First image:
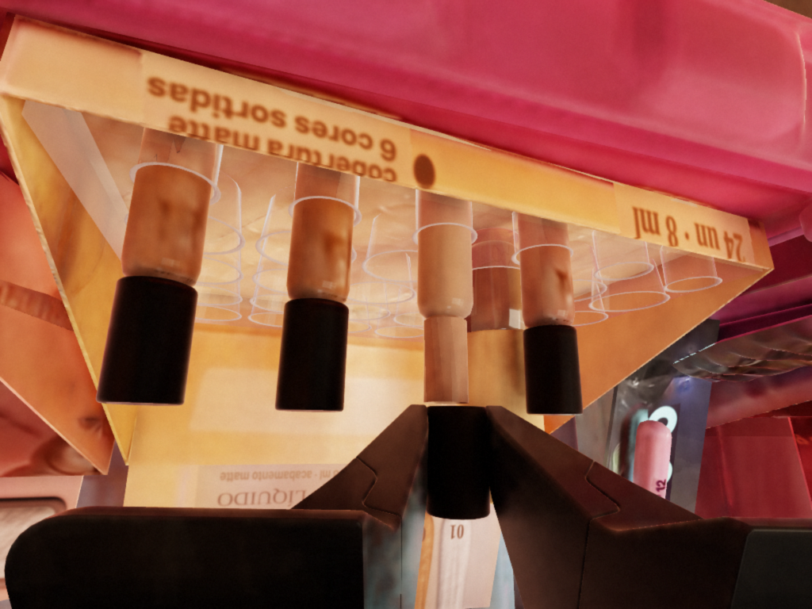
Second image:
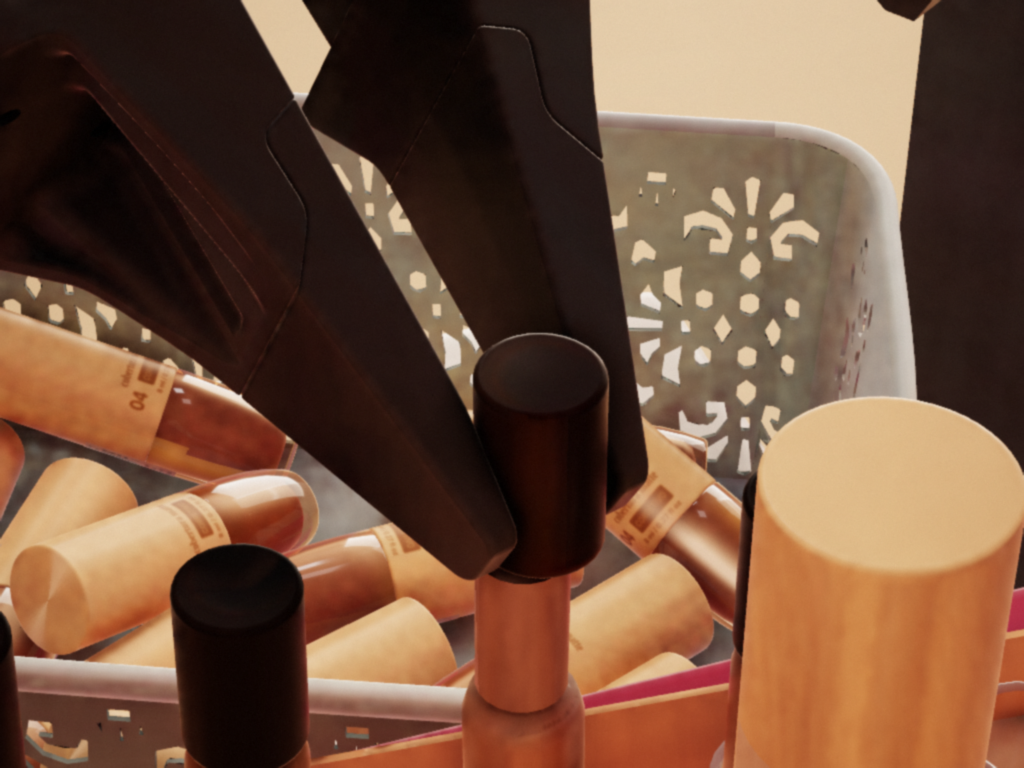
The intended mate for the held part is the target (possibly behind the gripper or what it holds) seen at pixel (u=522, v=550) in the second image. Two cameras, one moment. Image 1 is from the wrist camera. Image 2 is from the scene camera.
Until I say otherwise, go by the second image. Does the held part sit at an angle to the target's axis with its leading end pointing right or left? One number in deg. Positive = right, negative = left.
0

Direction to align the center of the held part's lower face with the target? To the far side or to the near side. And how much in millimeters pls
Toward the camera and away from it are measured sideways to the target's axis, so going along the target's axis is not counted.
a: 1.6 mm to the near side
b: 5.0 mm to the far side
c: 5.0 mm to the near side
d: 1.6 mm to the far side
a

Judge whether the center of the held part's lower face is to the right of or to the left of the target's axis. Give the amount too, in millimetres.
right, 1.9 mm

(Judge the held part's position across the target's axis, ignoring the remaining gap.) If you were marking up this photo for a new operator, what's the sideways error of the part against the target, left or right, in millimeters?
Right, 1.9 mm

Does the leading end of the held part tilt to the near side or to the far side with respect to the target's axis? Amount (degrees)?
far side, 1 deg

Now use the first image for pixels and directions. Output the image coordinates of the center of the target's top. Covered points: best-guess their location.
[445, 402]

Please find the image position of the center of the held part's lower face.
[456, 406]

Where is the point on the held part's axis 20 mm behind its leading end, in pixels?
[457, 495]

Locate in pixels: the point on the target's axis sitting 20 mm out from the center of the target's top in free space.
[447, 491]

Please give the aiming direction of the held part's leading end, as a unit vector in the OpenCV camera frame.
[0.01, -0.96, 0.27]

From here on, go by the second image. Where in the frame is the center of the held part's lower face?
[540, 535]

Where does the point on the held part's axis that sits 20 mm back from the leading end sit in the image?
[543, 400]

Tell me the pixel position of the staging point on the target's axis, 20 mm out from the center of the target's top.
[524, 414]

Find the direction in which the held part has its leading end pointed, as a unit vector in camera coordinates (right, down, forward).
[-0.01, 0.77, 0.64]

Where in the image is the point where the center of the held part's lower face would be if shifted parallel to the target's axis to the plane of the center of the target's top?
[539, 541]

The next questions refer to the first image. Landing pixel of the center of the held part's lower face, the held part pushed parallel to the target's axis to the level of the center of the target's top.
[456, 403]
